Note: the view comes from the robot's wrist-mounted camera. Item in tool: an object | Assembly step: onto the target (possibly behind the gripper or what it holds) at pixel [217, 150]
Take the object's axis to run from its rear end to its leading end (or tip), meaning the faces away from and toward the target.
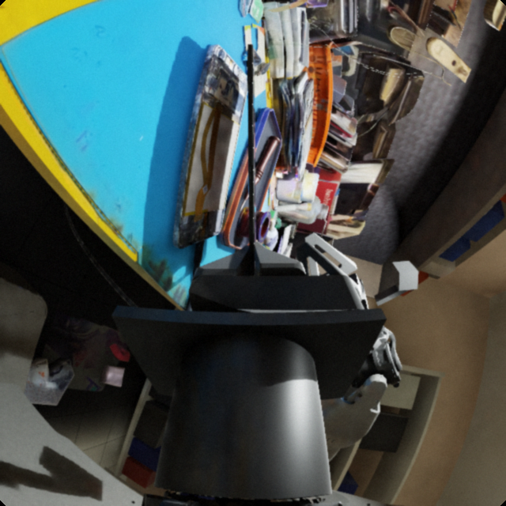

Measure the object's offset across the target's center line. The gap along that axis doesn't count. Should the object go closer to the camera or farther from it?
Farther

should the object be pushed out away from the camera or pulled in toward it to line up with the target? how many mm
pushed out away from the camera, 9.5 mm

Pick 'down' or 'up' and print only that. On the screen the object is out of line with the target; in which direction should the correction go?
up

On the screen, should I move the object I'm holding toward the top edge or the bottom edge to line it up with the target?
top

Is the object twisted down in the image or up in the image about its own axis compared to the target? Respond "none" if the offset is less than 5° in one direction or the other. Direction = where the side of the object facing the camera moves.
none

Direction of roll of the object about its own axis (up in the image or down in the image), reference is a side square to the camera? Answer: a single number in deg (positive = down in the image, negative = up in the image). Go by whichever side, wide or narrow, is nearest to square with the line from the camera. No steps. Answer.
-2.3

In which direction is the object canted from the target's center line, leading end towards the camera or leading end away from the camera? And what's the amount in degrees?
18.0° towards

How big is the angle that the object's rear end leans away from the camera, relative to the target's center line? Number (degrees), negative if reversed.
18.0

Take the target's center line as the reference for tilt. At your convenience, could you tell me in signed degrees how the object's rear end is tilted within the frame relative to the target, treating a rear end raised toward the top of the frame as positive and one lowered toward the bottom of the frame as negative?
+10.1°
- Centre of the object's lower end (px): (249, 162)
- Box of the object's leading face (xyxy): [246, 40, 251, 285]
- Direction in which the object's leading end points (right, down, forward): [-1.00, 0.00, 0.02]
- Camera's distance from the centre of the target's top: 20.9 cm
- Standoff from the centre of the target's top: 33.4 mm
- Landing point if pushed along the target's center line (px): (210, 157)
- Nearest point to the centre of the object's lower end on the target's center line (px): (254, 155)
